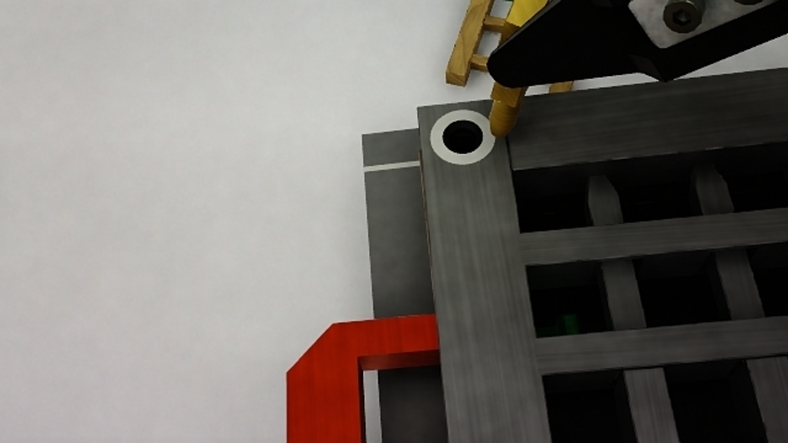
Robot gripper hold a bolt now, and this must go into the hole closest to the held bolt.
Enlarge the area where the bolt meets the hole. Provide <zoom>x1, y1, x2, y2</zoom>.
<zoom>400, 40, 560, 200</zoom>
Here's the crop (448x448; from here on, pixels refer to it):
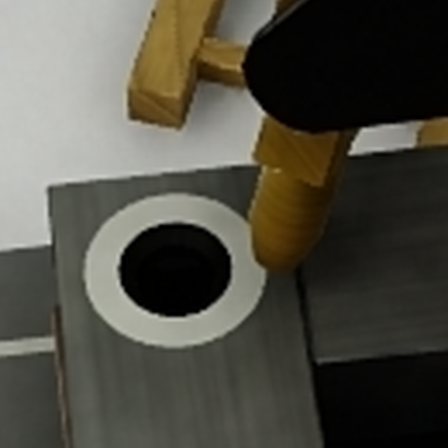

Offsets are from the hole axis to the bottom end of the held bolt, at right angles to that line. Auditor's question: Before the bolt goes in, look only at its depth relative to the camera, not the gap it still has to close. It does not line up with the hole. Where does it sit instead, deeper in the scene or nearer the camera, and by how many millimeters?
Nearer the camera, 1 mm

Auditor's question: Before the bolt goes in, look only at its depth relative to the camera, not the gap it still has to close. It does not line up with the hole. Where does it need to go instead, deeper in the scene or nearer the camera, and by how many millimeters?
Deeper in the scene, 1 mm

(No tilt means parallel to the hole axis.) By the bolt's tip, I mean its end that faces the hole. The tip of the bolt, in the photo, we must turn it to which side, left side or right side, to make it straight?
right

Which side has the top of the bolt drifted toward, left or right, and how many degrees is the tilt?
Right, 12.1°

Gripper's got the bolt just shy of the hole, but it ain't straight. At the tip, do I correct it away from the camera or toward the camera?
Away

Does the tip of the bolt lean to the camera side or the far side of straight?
It leans to the camera side, by 12.6°.
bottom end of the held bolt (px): (274, 258)
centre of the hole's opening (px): (175, 269)
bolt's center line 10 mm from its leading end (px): (303, 166)
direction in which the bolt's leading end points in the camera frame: [-0.13, 0.63, 0.76]
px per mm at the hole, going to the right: 12.1
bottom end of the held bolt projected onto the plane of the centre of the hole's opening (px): (274, 281)
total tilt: 17.4°
